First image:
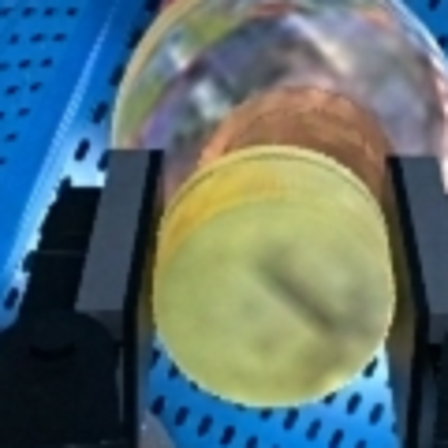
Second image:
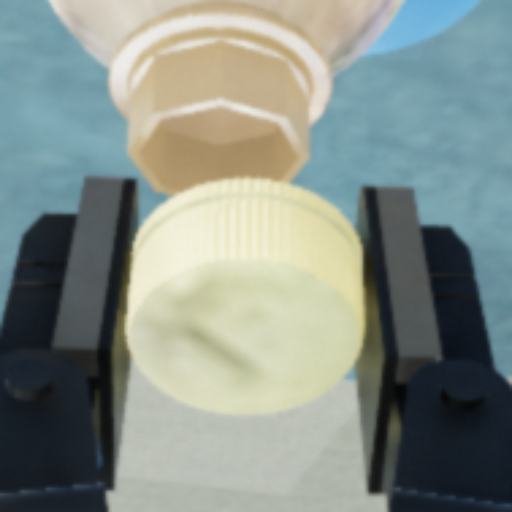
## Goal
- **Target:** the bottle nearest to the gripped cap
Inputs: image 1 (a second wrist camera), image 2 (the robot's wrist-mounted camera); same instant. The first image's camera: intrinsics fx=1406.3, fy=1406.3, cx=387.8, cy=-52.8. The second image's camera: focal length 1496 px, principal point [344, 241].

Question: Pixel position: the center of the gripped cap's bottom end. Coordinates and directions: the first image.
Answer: [272, 251]
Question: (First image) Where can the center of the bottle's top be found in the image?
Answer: [301, 207]
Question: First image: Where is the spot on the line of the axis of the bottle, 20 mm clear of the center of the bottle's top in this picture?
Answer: [305, 240]
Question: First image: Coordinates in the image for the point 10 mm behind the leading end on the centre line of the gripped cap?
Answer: [273, 289]
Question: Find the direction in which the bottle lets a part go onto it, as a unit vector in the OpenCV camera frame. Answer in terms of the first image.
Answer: [-0.08, -0.03, 1.00]
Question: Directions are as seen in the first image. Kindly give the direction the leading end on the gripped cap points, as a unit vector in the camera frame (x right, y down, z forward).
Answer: [-0.08, -0.26, 0.96]
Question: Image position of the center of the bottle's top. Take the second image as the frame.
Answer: [218, 155]
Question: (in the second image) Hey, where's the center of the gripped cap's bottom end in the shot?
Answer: [247, 264]
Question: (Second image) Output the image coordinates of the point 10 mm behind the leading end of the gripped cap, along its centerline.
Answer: [247, 320]
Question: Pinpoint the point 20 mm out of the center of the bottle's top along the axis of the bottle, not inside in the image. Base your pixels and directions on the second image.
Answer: [215, 279]
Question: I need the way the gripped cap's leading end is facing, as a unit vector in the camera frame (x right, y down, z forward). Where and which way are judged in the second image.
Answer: [-0.04, -0.69, 0.73]
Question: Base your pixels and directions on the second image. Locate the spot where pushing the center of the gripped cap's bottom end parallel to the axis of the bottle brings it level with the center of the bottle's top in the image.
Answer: [248, 148]
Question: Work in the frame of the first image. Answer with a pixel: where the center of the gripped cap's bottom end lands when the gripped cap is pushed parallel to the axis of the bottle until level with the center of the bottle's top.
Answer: [272, 219]
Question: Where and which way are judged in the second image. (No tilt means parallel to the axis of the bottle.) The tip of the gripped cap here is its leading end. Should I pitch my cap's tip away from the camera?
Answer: No.
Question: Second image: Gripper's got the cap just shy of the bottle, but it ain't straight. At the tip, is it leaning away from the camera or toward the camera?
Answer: Away
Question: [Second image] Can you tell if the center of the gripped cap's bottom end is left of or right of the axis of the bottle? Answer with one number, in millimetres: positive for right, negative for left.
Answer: 4.1
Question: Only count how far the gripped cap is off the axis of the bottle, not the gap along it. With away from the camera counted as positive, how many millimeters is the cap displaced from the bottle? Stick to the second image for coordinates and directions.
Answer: -1.8 mm
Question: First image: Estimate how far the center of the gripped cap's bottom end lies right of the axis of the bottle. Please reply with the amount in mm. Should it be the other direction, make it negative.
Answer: -4.2
